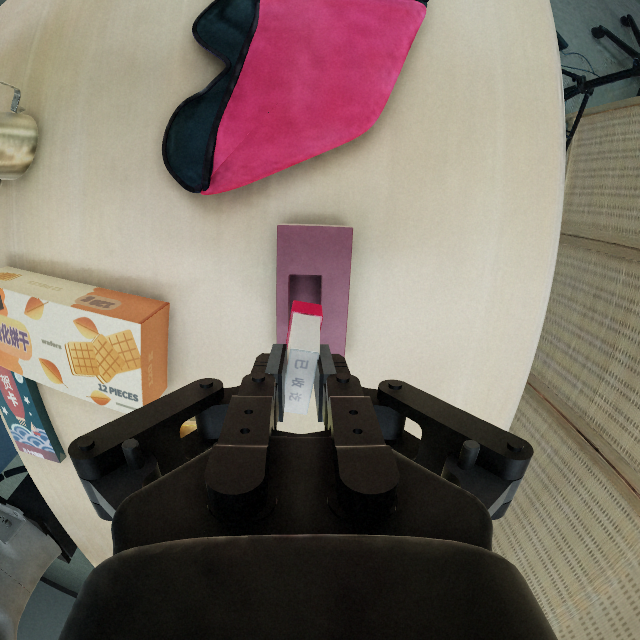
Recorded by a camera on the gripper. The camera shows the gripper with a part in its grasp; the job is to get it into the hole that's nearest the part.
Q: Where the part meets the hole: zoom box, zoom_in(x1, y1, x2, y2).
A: zoom_in(220, 240, 400, 420)
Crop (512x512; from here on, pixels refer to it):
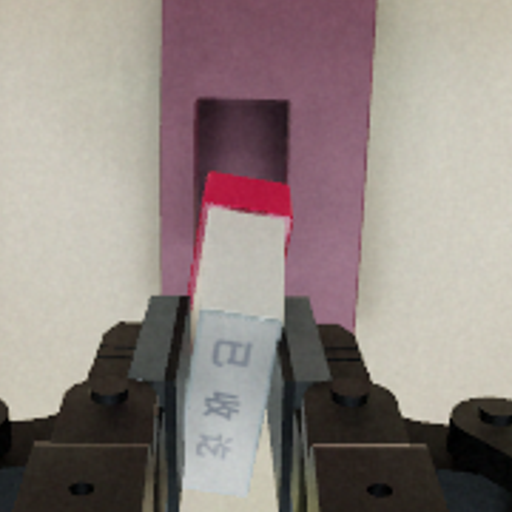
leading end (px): [234, 259]
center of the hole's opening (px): [240, 184]
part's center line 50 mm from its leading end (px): [227, 364]
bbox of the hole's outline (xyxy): [193, 97, 291, 267]
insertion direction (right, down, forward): [-0.03, -0.33, 0.94]
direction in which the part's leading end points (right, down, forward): [-0.03, -0.32, 0.95]
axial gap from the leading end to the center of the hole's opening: 0.033 m
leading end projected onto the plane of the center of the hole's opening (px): [237, 212]
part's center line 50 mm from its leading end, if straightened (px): [228, 367]
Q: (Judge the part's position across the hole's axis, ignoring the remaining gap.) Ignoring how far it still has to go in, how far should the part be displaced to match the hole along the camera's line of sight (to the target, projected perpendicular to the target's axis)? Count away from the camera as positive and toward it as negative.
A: -7 mm
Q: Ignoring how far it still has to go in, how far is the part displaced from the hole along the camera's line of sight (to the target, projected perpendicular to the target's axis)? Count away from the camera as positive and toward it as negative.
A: +7 mm
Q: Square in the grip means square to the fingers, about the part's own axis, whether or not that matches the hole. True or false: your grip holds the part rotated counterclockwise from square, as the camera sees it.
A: False
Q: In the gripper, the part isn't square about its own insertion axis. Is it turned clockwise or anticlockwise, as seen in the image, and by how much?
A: clockwise, 9°
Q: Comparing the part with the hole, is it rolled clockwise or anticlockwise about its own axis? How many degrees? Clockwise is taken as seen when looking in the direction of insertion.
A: clockwise, 8°
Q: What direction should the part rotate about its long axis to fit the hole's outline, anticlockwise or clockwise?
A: anticlockwise
